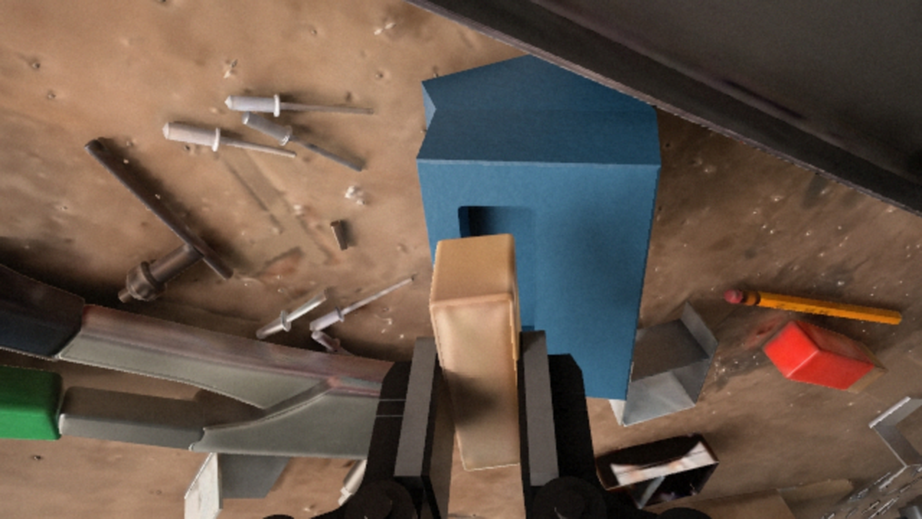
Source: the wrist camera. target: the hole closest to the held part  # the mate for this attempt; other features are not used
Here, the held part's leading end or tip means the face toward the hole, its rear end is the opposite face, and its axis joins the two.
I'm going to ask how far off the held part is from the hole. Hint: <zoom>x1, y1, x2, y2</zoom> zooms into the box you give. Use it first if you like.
<zoom>220, 0, 730, 510</zoom>
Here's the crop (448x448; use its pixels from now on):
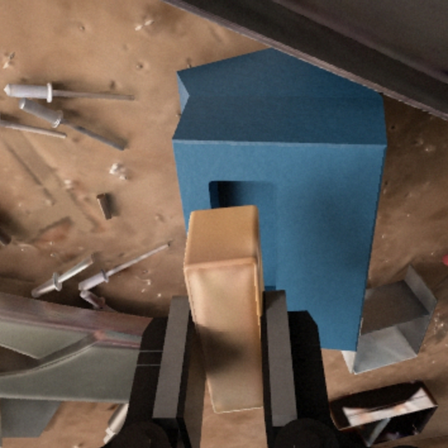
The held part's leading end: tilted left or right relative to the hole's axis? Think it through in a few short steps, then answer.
Leading end at (234, 290)
20 mm back along its center line: (232, 347)
If it were straight, that would be at (223, 349)
The difference has a component of 9.0 px right
At about 3.98 px/mm, that's 9.0 / 3.98 = 2.3 mm
Its rear end leans asin(2.3 / 20) = 7° that way, so its leading end points left
=> left
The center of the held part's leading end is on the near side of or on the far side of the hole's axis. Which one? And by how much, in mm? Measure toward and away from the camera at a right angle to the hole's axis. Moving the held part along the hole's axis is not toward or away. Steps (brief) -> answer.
Leading end at (234, 290), hole at (245, 252)
Gap along the axis ≈ 33.8 mm
Pushed straight in, it lands at (249, 211)
Its miss has a component of 41.0 px to the near side
Scale that way ≈ 2.17 px/mm
Offset = 41.0 / 2.17 = 18.9 mm
=> near side, 18.9 mm
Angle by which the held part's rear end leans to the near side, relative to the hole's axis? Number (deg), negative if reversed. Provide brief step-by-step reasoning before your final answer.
If it were straight, the held part would be seen about 50° from end-on
It's seen about 45° from end-on
Its rear end leans 50 - 45 = 5° to the near side, so its leading end points to the far side
=> 5
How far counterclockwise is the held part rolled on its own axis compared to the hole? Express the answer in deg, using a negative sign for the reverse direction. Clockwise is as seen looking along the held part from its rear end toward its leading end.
2
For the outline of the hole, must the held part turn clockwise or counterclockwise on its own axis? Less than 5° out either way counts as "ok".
ok
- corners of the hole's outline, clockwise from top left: (207, 179), (274, 181), (276, 312), (222, 308)
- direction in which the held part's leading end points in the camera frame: [0.05, -0.62, 0.78]
